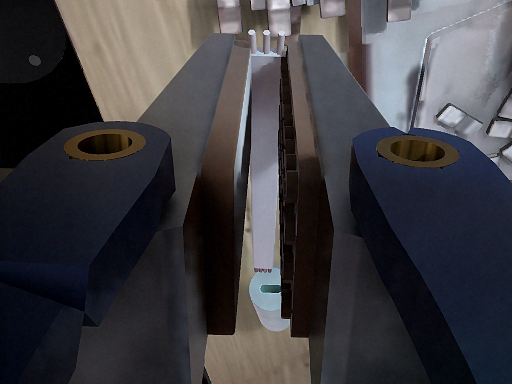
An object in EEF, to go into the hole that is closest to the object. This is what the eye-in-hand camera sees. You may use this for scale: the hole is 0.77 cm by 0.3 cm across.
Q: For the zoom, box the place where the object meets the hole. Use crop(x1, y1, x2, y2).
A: crop(230, 220, 330, 320)
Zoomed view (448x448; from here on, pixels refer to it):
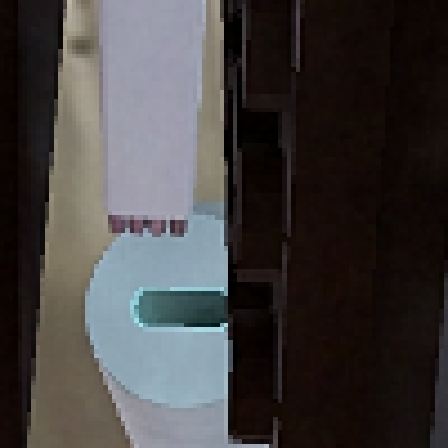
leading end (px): (147, 228)
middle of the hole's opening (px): (183, 308)
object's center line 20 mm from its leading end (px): (149, 126)
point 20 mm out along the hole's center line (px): (170, 251)
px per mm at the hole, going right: 12.3
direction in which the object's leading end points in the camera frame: [0.01, 0.47, 0.88]
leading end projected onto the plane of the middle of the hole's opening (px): (161, 280)
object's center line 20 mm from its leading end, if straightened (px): (129, 157)
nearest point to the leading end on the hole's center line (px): (171, 257)

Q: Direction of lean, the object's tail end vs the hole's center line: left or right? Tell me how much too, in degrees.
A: right, 4 deg

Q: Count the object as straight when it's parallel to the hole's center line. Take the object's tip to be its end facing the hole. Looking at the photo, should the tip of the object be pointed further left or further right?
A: It should be pointed further right.

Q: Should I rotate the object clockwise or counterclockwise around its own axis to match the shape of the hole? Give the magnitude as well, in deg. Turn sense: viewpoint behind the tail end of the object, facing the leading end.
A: 0 deg

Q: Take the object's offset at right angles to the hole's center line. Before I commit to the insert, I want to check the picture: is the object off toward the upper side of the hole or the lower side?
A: It's off toward the upper side in the picture.

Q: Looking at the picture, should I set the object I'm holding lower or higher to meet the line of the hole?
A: lower

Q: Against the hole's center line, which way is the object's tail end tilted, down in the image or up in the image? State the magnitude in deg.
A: up, 6 deg

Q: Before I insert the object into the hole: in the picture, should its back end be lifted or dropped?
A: Dropped
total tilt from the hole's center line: 7 deg
